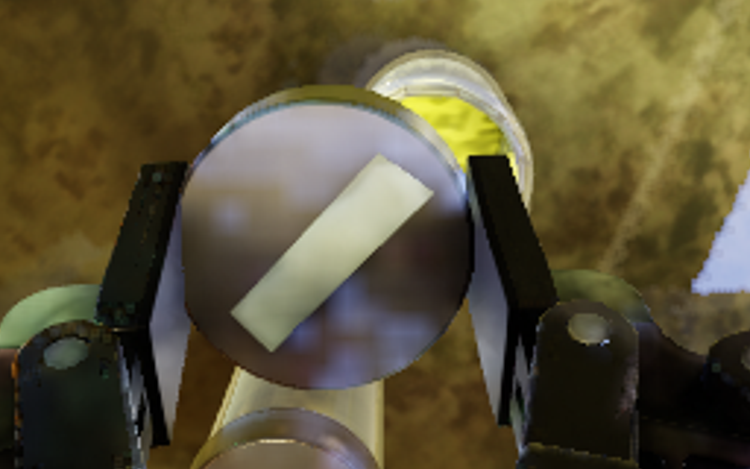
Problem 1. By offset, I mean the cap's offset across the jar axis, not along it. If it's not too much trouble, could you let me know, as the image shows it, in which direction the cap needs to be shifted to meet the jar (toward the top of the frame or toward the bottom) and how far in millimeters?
Toward the bottom of the frame, 1.0 mm
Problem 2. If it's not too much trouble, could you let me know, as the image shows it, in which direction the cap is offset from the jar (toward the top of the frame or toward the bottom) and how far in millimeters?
Toward the top of the frame, 1.0 mm
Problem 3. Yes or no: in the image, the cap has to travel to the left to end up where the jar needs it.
No
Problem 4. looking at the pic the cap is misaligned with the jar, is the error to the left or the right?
to the left
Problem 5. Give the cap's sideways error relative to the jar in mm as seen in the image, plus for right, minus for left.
-17.6 mm
